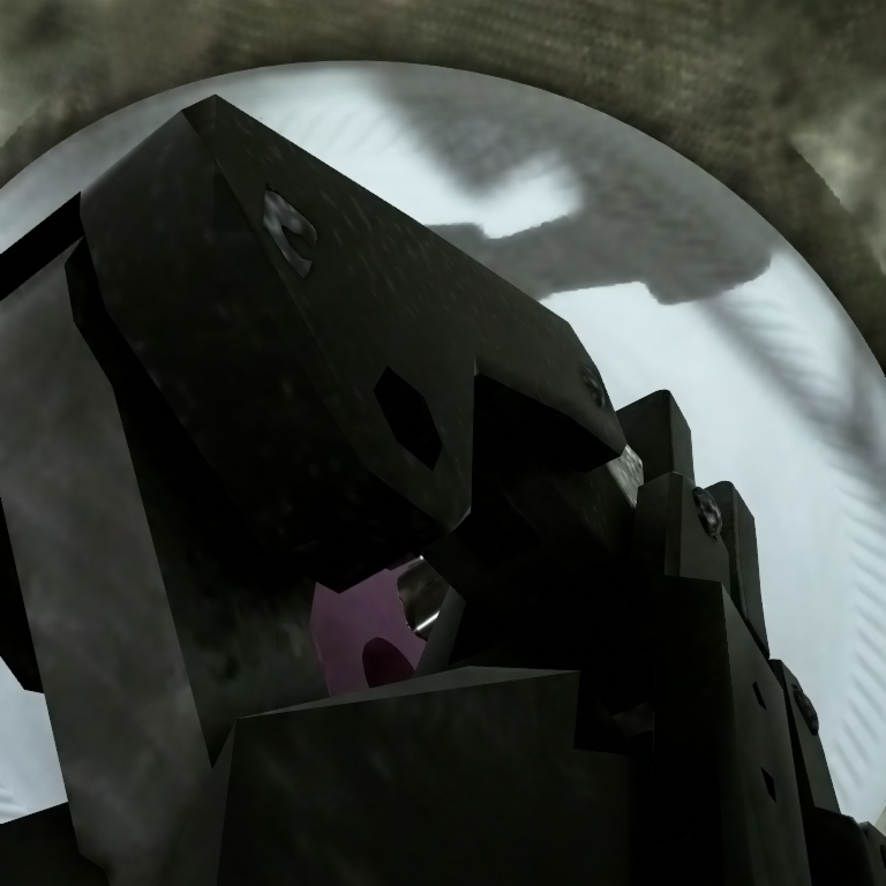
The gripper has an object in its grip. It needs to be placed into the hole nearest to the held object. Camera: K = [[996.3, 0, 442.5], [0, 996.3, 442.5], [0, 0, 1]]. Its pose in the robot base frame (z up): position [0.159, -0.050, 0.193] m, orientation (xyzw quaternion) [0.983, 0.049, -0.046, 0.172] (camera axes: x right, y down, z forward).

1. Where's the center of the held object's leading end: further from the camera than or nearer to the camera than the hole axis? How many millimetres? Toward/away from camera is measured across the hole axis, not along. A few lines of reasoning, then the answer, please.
Leading end at (425, 608), hole at (395, 684)
Gap along the axis ≈ 10.7 mm
Pushed straight in, it lands at (372, 640)
Its miss has a component of 0.8 px further from the camera
Scale that way ≈ 2.73 px/mm
Offset = 0.8 / 2.73 = 0.3 mm
Answer: 0.3 mm further

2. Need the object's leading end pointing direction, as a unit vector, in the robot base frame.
[-0.77, -0.63, -0.13]

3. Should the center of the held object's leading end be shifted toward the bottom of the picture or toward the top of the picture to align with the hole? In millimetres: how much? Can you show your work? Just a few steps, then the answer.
Leading end at (425, 608), hole at (395, 684)
Gap along the axis ≈ 10.7 mm
Pushed straight in, it lands at (372, 640)
Its miss has a component of 49.2 px toward the top of the picture
Scale that way ≈ 6.29 px/mm
Offset = 49.2 / 6.29 = 7.8 mm
Answer: 7.8 mm down

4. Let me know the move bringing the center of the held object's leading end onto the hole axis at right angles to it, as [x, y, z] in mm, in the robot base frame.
[4.7, -5.4, 3.2]

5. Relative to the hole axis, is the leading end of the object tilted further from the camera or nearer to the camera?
Further

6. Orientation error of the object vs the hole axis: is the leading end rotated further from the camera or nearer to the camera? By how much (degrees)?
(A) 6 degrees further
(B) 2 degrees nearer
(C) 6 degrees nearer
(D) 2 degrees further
A

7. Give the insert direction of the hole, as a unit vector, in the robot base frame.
[-0.75, -0.66, 0.00]

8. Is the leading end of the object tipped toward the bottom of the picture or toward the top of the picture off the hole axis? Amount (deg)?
5 degrees up

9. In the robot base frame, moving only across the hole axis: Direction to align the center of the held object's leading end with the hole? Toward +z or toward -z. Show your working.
Move toward the bottom of the picture ≈ 7.8 mm, along [0.61, -0.70, 0.37]
Move further from the camera ≈ -0.3 mm, along [0.25, -0.28, -0.93]
z: 7.8 × 0.37 + -0.3 × -0.93 = 3.2 mm
Answer: +z

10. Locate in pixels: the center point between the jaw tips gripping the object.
(646, 486)

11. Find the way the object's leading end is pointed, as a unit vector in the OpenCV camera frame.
[-0.80, 0.46, 0.40]

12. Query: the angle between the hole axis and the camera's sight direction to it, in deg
64

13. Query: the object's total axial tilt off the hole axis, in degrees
8
